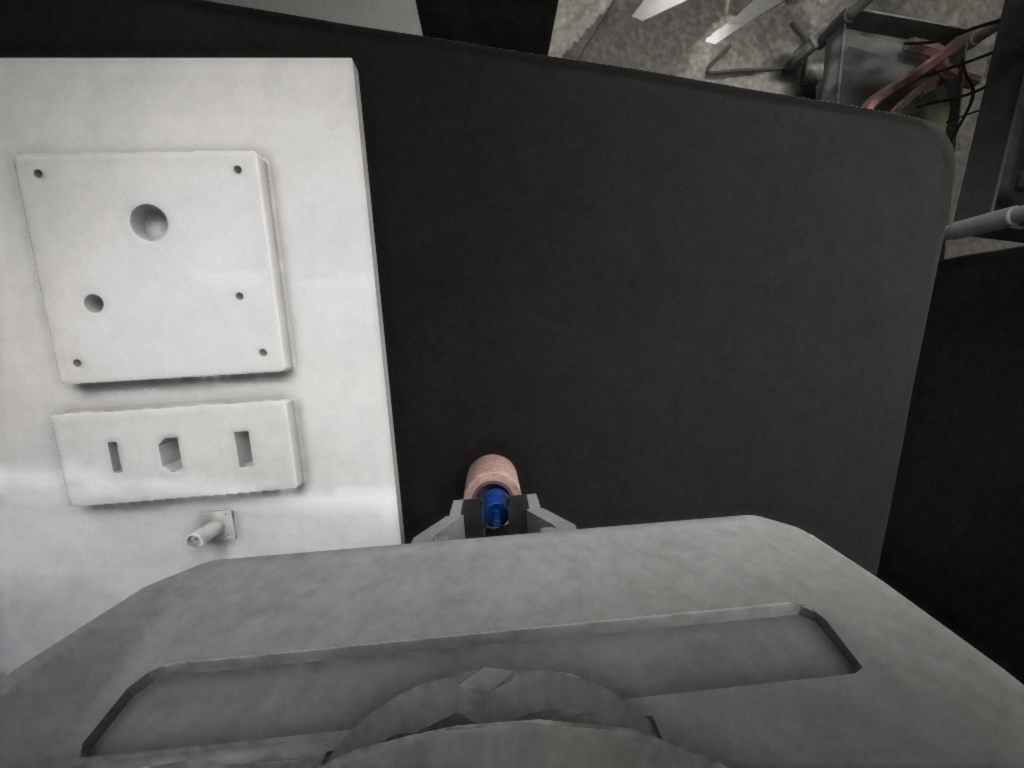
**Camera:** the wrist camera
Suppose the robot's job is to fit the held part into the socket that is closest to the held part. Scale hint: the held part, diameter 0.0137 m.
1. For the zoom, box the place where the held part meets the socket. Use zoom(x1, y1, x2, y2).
zoom(450, 470, 550, 570)
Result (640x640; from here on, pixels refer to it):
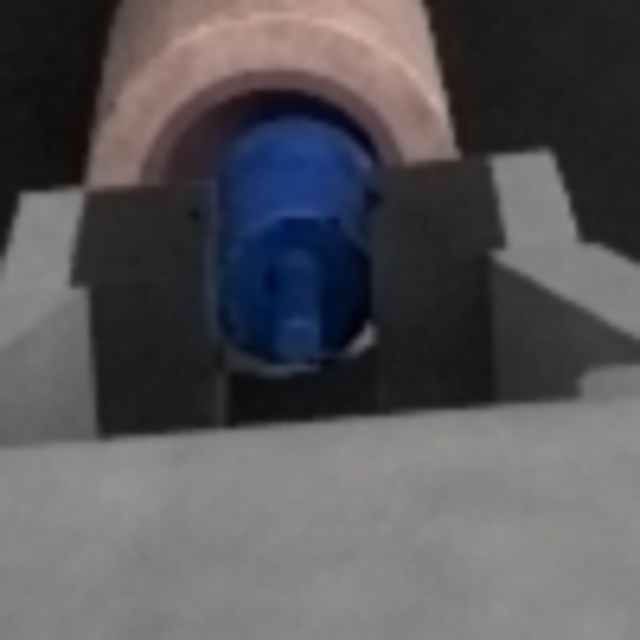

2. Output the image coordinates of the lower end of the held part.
x=294, y=195

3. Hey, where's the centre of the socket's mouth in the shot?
x=273, y=198

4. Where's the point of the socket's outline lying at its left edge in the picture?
x=157, y=205

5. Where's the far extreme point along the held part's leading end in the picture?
x=296, y=273

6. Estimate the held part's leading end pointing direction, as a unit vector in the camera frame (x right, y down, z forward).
[-0.06, -0.13, 0.99]

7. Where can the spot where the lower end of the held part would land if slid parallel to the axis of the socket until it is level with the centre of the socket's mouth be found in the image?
x=293, y=174

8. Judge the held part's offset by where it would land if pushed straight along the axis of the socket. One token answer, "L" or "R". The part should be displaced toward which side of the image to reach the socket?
L

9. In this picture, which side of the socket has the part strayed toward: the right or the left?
It has strayed toward the right.

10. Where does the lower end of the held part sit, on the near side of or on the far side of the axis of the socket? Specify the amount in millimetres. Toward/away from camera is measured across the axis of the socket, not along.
near side, 2 mm

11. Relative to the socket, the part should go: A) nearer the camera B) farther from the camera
B
